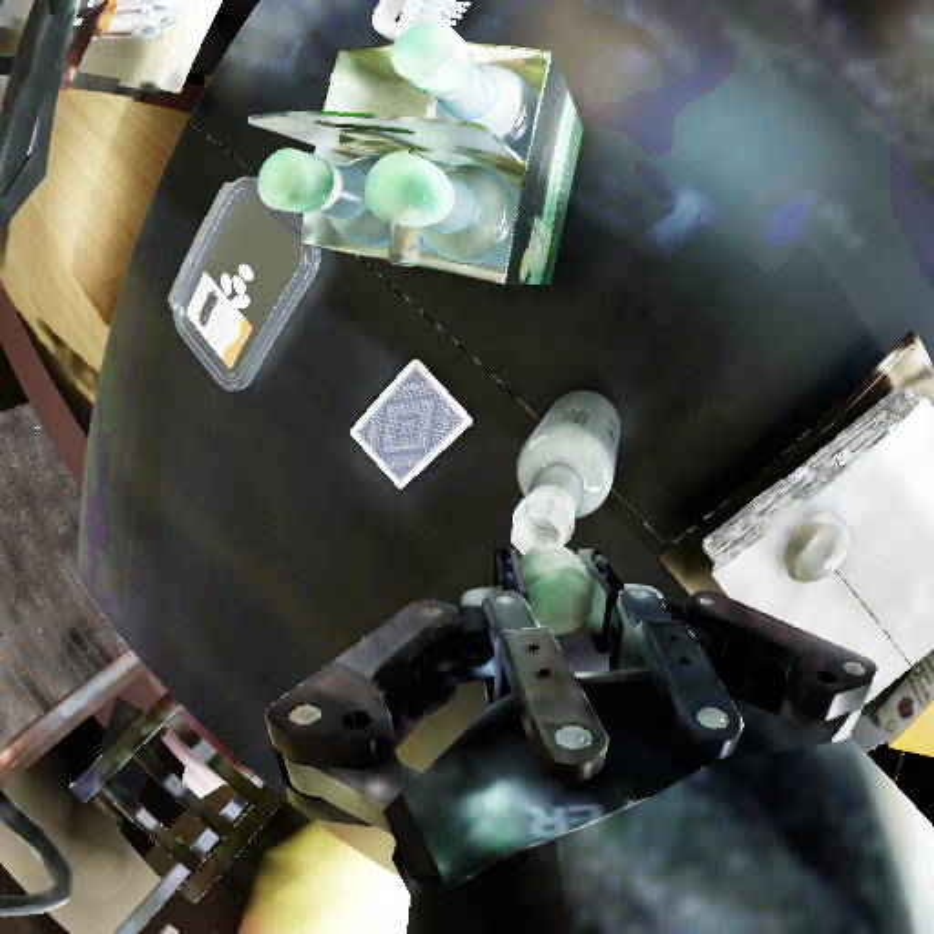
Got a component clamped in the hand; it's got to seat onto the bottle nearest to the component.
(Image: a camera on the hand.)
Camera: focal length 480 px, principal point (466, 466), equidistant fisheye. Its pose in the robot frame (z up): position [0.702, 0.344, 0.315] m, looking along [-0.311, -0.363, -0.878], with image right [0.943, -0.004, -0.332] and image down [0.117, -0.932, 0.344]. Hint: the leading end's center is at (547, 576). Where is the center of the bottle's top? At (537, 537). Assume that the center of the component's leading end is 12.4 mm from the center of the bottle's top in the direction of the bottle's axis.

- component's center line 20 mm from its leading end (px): (558, 603)
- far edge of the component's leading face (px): (537, 607)
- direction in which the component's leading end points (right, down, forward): [-0.02, -0.22, 0.98]
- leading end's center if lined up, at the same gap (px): (529, 554)
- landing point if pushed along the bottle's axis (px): (553, 558)
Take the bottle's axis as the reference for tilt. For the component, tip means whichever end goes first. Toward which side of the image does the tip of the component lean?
Left
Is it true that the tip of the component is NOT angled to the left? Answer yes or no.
no
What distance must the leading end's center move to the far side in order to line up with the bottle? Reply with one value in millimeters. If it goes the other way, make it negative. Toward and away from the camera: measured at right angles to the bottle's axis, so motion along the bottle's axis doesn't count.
-6
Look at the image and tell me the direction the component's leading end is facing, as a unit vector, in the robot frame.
[-0.35, -0.15, -0.92]
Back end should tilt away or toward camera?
away
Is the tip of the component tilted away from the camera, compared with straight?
Yes
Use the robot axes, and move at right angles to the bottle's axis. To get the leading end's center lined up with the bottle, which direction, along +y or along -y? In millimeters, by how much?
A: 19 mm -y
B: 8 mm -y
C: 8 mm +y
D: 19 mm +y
C
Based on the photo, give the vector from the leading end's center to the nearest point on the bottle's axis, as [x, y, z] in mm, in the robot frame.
[-6.8, 8.2, 0.0]
